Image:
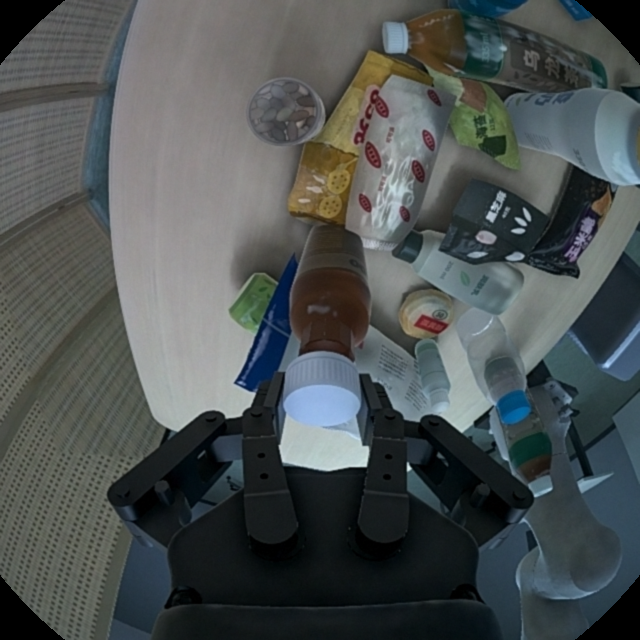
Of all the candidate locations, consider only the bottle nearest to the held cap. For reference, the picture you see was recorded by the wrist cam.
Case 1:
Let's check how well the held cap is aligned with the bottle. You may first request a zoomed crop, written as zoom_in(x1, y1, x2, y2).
zoom_in(250, 290, 390, 430)
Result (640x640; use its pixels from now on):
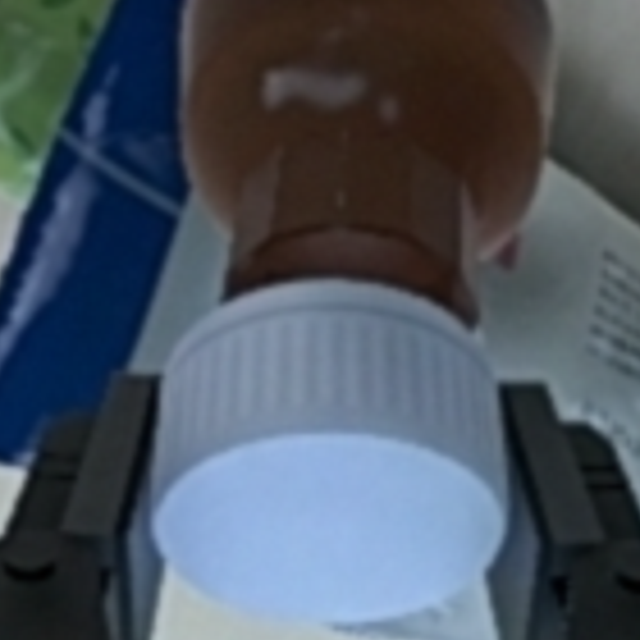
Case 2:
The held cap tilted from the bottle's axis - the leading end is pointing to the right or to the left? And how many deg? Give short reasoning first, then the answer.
Leading end at (329, 390)
20 mm back along its center line: (329, 533)
If it were straight, that would be at (315, 533)
The difference has a component of 14.2 px to the right
At about 9.44 px/mm, that's 14.2 / 9.44 = 1.5 mm
Its tail end leans asin(1.5 / 20) = 4° that way, so its leading end points to the left
=> Left, 4 degrees
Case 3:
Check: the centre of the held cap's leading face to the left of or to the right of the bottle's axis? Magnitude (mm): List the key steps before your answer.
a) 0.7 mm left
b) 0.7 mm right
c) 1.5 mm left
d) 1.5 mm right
Leading end at (329, 390), bottle at (347, 317)
Gap along the axis ≈ 14.9 mm
Pushed straight on, it lands at (337, 299)
Its miss has a component of 11.7 px to the left
Scale that way ≈ 7.99 px/mm
Offset = 11.7 / 7.99 = 1.5 mm
=> c
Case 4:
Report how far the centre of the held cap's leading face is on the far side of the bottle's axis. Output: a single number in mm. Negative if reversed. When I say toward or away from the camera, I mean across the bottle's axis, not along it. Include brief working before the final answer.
Leading end at (329, 390), bottle at (347, 317)
Gap along the axis ≈ 14.9 mm
Pushed straight on, it lands at (337, 299)
Its miss has a component of 17.1 px nearer to the camera
Scale that way ≈ 5.49 px/mm
Offset = 17.1 / 5.49 = 3.1 mm
=> -3.1
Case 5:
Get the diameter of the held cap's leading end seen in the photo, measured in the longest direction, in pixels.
331 px
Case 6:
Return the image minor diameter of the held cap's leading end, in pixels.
213 px
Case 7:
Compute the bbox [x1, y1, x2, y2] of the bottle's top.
[219, 221, 478, 400]
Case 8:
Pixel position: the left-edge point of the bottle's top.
(217, 305)
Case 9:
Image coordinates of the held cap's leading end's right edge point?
(492, 395)
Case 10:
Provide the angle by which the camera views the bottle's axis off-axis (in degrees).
47 degrees
